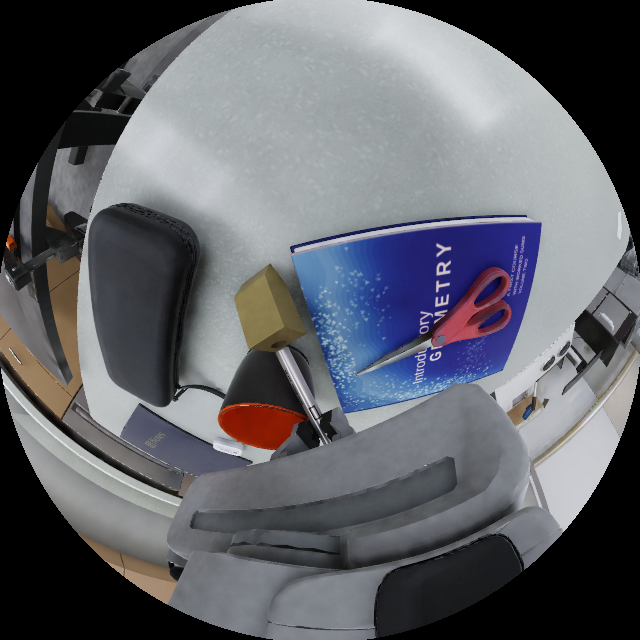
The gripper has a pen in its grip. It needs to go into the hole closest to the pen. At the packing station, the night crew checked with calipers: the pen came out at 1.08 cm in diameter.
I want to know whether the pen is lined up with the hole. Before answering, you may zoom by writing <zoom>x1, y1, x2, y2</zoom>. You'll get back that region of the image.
<zoom>230, 320, 330, 420</zoom>
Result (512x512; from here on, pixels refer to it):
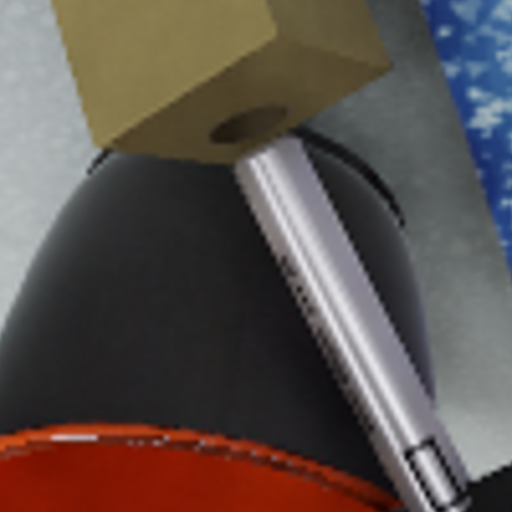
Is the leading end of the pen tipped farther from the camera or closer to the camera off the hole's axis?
Closer
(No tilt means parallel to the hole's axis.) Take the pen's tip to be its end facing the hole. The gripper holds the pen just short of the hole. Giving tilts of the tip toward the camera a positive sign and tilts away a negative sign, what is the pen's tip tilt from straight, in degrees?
+10°
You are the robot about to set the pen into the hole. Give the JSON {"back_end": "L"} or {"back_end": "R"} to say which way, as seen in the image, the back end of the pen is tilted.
{"back_end": "R"}
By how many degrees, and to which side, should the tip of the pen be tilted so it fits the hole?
5° to the right
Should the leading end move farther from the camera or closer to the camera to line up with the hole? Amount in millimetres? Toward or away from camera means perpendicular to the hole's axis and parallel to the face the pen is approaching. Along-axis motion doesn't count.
Can't tell exactly from this view: probably between 9 mm closer and 1 mm farther. A closer look or another angle would help.
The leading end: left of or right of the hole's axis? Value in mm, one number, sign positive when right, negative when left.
1
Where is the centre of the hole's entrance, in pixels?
x=248, y=124
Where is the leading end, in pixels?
x=263, y=149
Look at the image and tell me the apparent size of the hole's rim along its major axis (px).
83
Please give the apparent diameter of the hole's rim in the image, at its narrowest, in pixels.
27
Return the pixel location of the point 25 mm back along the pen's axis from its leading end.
x=338, y=300
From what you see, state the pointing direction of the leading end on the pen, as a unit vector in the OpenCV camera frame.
[-0.45, -0.87, 0.18]
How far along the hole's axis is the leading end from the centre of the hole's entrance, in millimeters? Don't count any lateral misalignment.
3 mm
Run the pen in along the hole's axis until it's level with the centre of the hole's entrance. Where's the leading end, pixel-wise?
x=257, y=132
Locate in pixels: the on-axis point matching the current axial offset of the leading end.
x=255, y=141
